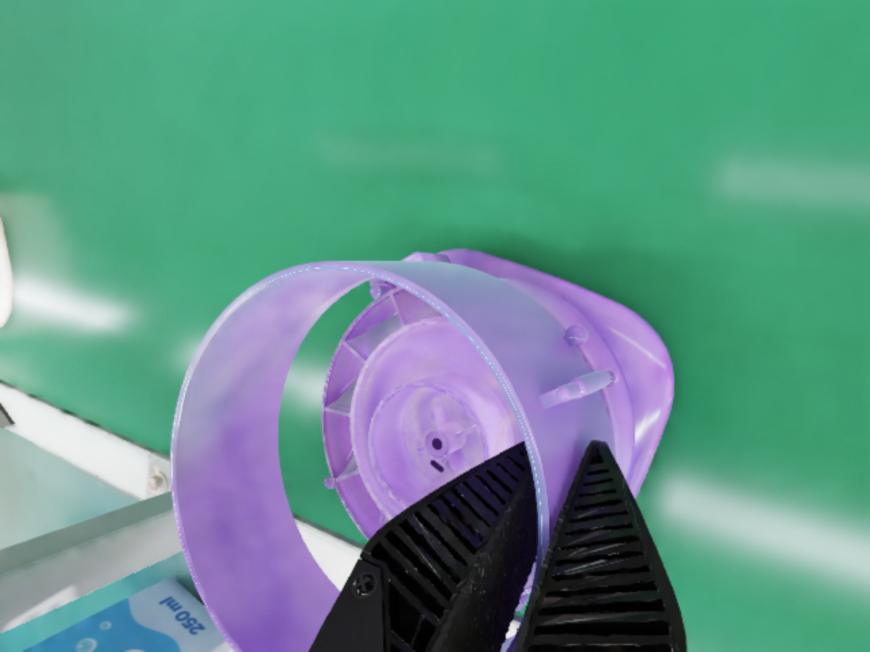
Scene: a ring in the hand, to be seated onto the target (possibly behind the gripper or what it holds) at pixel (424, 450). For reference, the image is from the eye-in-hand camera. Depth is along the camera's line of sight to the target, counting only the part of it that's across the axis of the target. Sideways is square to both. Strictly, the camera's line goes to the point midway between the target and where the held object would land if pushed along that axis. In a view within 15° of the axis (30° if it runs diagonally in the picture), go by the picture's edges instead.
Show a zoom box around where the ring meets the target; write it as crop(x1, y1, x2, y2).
crop(240, 122, 770, 652)
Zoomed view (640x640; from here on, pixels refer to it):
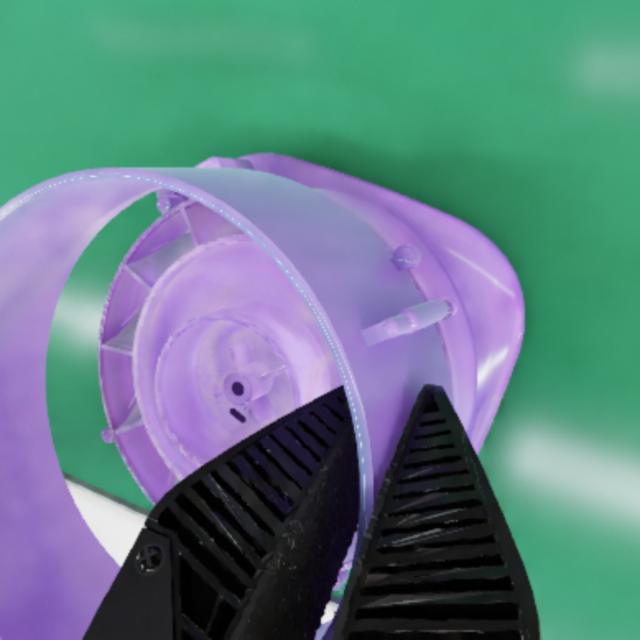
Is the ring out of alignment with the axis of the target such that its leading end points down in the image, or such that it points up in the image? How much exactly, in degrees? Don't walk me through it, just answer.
Down, 3 degrees
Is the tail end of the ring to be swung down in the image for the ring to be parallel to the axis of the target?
Yes
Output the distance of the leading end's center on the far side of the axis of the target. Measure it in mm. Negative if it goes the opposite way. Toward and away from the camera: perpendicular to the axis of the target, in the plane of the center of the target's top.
-8.4
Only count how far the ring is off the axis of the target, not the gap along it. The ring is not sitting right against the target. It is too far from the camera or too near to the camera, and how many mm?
Too near to the camera, by 8.4 mm.
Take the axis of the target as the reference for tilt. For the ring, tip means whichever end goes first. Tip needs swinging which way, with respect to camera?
Toward the camera.
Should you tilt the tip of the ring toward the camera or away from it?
toward
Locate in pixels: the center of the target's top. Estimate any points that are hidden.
[222, 396]
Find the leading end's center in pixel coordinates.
[215, 400]
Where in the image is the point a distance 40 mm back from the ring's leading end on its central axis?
[125, 436]
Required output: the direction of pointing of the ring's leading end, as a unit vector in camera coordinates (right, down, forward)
[0.47, 0.00, 0.88]
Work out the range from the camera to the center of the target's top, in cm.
21.2 cm
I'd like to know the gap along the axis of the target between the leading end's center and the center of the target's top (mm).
16.5 mm
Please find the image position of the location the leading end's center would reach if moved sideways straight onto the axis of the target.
[193, 411]
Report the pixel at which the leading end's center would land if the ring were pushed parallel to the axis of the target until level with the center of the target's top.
[244, 386]
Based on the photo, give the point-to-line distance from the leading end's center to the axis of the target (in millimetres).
8.4 mm
